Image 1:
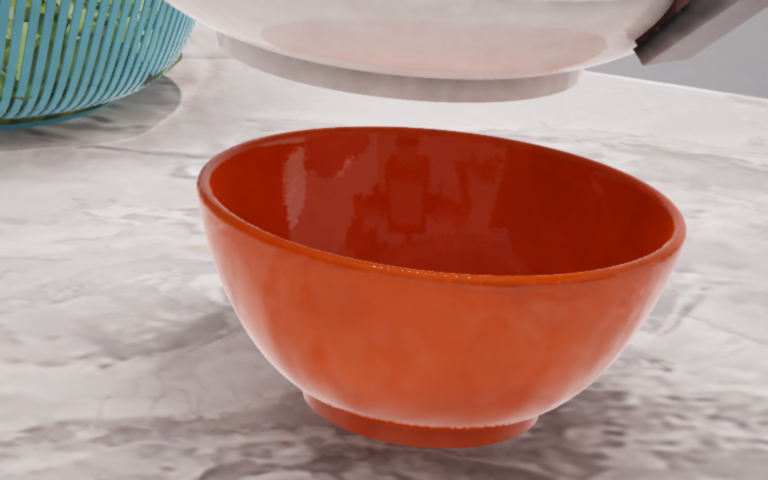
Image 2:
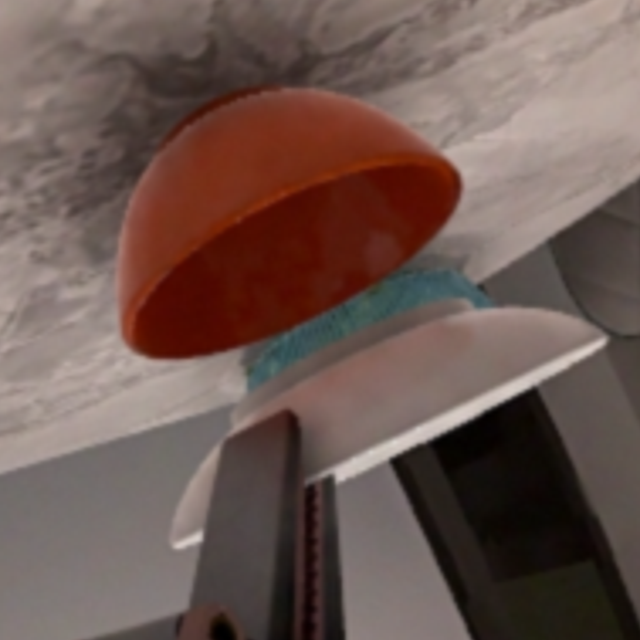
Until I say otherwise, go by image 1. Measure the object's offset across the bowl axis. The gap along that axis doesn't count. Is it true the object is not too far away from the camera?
No
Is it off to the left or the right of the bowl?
left
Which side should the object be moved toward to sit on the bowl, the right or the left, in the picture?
right
